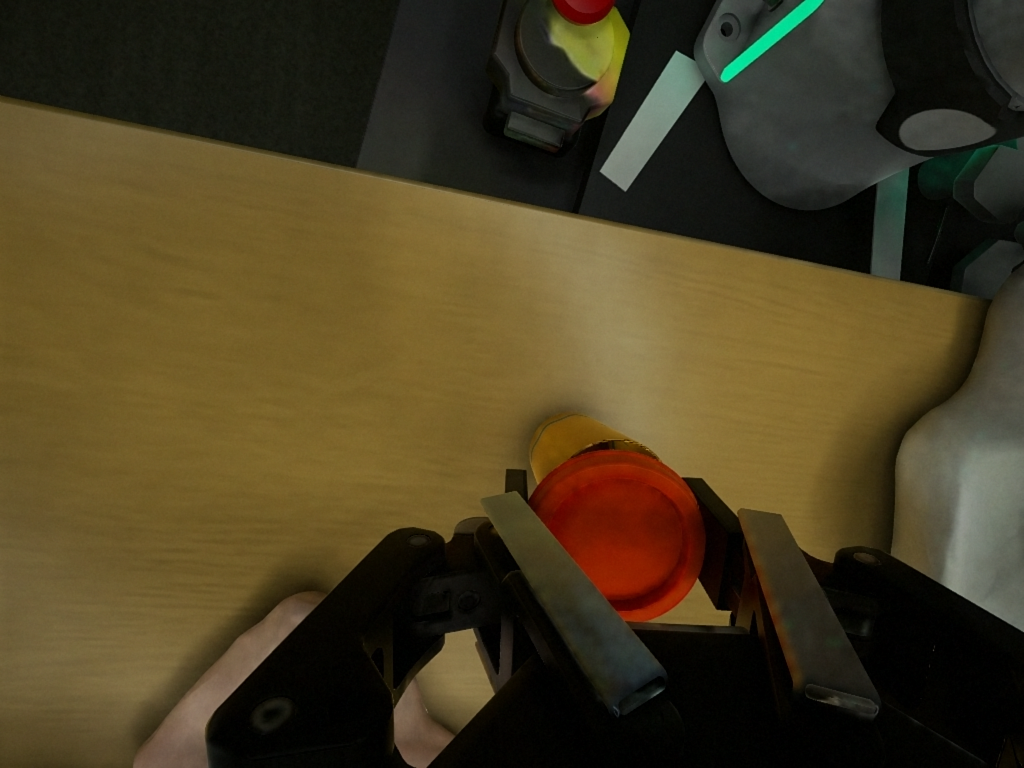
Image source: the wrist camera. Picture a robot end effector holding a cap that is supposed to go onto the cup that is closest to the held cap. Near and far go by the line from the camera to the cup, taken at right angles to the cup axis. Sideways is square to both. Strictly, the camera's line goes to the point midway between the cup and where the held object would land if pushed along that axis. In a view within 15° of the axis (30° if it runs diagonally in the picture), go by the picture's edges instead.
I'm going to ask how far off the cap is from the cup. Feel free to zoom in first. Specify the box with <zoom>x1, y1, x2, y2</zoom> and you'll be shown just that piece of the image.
<zoom>390, 330, 710, 650</zoom>
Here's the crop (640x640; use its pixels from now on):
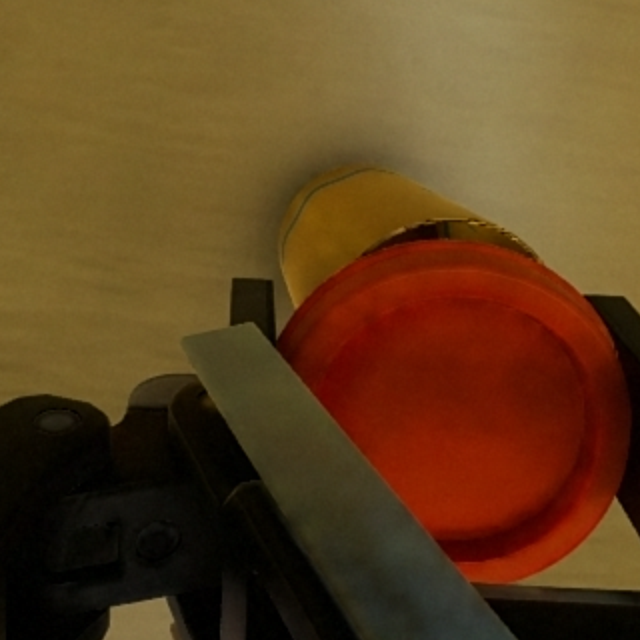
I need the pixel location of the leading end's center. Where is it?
[442, 409]
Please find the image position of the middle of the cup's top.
[446, 342]
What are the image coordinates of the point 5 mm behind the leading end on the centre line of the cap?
[449, 426]
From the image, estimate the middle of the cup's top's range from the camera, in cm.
18.3 cm
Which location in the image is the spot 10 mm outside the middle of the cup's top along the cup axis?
[471, 364]
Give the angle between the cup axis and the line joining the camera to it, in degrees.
31.3°
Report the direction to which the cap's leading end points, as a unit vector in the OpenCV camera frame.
[-0.03, -0.19, 0.98]
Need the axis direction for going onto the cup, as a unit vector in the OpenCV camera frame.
[-0.22, -0.13, 0.97]
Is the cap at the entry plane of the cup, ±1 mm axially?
no
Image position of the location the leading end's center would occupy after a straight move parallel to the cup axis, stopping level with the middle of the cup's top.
[382, 347]
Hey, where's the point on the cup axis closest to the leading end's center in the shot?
[515, 402]
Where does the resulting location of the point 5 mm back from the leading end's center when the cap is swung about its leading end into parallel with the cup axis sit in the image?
[456, 423]
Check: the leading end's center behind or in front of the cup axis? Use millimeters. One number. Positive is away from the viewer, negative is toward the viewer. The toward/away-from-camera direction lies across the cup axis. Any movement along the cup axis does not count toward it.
-8
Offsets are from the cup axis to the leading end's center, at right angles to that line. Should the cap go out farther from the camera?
Yes
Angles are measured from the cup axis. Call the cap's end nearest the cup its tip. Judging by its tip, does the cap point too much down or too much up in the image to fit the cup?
up
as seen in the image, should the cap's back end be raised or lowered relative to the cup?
it should be raised.
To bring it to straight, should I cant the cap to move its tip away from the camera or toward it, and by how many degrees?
Tip toward the camera, 5.6°
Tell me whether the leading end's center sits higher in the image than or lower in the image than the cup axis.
lower
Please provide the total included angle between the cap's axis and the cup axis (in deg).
11.6°
